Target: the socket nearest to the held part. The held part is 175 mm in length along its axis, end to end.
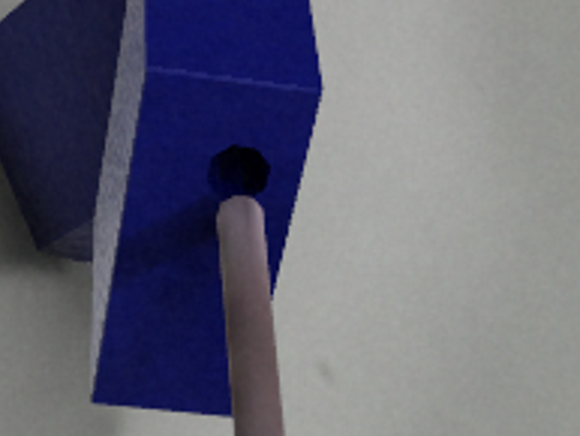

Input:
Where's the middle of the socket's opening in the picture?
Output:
[238, 173]

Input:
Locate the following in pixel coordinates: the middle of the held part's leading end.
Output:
[239, 213]

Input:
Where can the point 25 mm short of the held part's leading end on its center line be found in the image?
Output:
[254, 395]

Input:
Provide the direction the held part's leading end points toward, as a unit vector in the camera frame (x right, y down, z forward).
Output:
[-0.08, -0.75, 0.66]

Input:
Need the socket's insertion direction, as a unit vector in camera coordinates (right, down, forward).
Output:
[-0.08, -0.67, 0.74]

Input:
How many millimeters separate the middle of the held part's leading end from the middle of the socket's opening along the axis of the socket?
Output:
2.4 mm

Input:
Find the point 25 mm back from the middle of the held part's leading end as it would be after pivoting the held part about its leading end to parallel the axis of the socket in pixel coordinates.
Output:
[252, 375]

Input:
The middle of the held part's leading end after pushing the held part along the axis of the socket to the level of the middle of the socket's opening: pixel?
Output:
[238, 199]

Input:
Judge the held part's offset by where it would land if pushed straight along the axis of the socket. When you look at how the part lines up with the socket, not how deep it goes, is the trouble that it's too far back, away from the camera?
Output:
Yes

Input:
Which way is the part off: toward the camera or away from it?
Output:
Away from the camera, 3.2 mm.

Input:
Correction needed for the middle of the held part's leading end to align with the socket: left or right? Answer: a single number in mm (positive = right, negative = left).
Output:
0.2

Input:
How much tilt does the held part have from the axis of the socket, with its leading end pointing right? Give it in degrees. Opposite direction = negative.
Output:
0

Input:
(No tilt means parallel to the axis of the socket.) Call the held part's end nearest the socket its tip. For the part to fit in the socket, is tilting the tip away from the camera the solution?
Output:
Yes

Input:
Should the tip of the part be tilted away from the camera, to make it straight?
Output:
Yes
